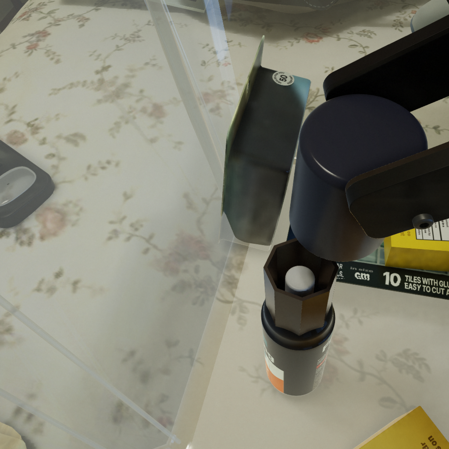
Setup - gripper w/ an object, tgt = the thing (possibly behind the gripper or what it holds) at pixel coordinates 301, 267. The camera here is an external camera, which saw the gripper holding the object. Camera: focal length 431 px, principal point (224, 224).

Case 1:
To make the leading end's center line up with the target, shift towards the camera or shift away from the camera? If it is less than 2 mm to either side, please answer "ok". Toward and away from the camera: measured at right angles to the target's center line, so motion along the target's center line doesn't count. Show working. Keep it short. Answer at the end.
Leading end at (338, 217), target at (301, 267)
Gap along the axis ≈ 22.1 mm
Pushed straight on, it lands at (332, 250)
Its miss has a component of 20.2 px away from the camera
Scale that way ≈ 2.16 px/mm
Offset = 20.2 / 2.16 = 9.4 mm
Answer: towards

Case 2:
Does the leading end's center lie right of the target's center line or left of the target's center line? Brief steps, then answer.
Leading end at (338, 217), target at (301, 267)
Gap along the axis ≈ 22.1 mm
Pushed straight on, it lands at (332, 250)
Its miss has a component of 29.2 px right
Scale that way ≈ 2.6 px/mm
Offset = 29.2 / 2.6 = 11.2 mm
Answer: right

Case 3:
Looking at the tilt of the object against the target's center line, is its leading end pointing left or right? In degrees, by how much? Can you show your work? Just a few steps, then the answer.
Leading end at (338, 217)
30 mm back along its center line: (353, 167)
If it were straight, that would be at (348, 157)
The difference has a component of 6.6 px right
At about 3.48 px/mm, that's 6.6 / 3.48 = 1.9 mm
Its tail end leans asin(1.9 / 30) = 4° that way, so its leading end points left
Answer: left, 4°

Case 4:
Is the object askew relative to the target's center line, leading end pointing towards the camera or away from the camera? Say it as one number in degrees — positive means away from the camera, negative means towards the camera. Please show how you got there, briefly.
If it were straight, the object would be seen about 38° from end-on
It's seen about 31° from end-on
Its tail end leans 38 - 31 = 7° towards the camera, so its leading end points away from the camera
Answer: +7
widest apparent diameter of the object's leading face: 100 px
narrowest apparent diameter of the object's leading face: 83 px
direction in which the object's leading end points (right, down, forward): [0.07, 0.48, 0.88]
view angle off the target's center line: 31°
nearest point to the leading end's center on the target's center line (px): (303, 234)
